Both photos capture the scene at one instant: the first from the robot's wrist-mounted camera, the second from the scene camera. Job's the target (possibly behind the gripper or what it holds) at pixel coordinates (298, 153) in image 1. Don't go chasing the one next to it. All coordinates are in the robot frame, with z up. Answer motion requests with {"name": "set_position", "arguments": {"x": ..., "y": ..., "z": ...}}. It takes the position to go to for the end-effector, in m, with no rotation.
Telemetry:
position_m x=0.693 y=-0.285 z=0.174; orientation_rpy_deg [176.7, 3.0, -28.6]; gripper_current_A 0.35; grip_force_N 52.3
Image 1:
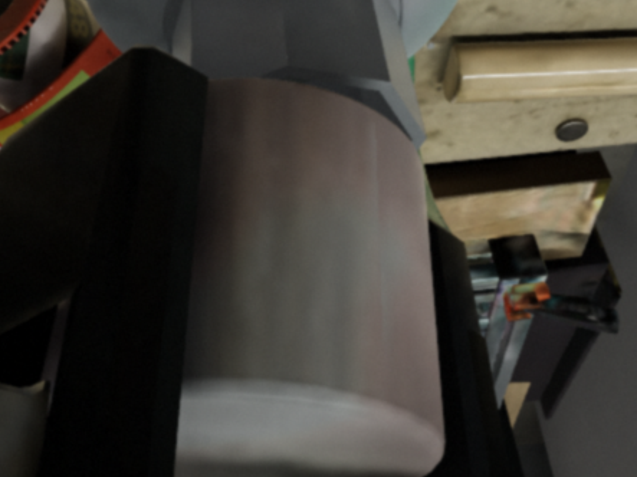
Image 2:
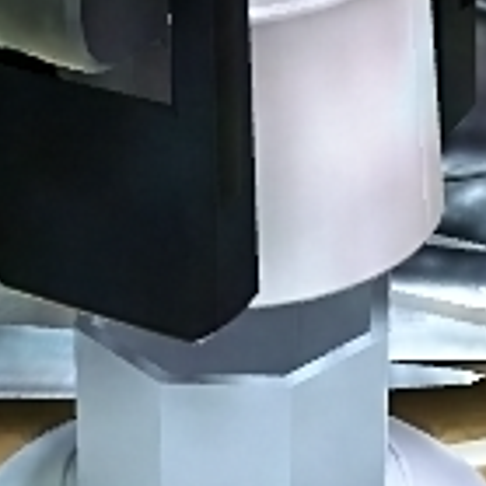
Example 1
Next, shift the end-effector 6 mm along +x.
{"name": "set_position", "arguments": {"x": 0.699, "y": -0.285, "z": 0.174}}
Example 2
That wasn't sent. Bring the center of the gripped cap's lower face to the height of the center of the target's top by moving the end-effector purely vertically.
{"name": "set_position", "arguments": {"x": 0.693, "y": -0.285, "z": 0.170}}
